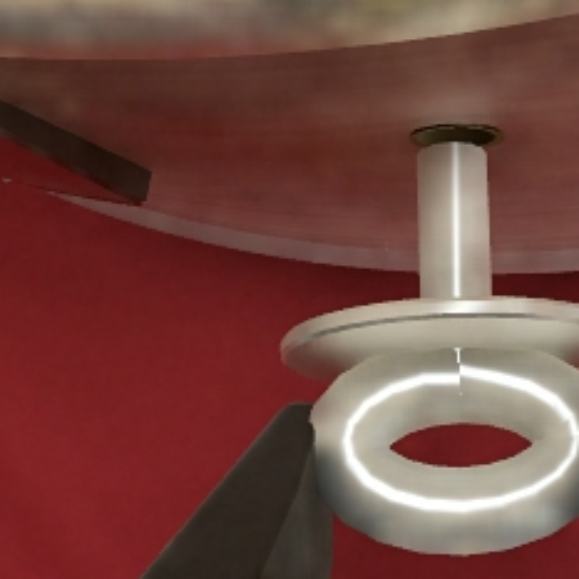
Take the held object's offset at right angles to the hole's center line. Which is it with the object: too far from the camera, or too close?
Too close to the camera, 3.7 mm.
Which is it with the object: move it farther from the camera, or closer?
Move it farther from the camera, 3.7 mm.
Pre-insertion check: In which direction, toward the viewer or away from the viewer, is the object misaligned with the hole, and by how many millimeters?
Toward the viewer, 3.7 mm
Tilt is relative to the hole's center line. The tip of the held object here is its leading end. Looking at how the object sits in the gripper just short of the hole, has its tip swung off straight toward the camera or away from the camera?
Its tip has swung 6.2° away from the camera.
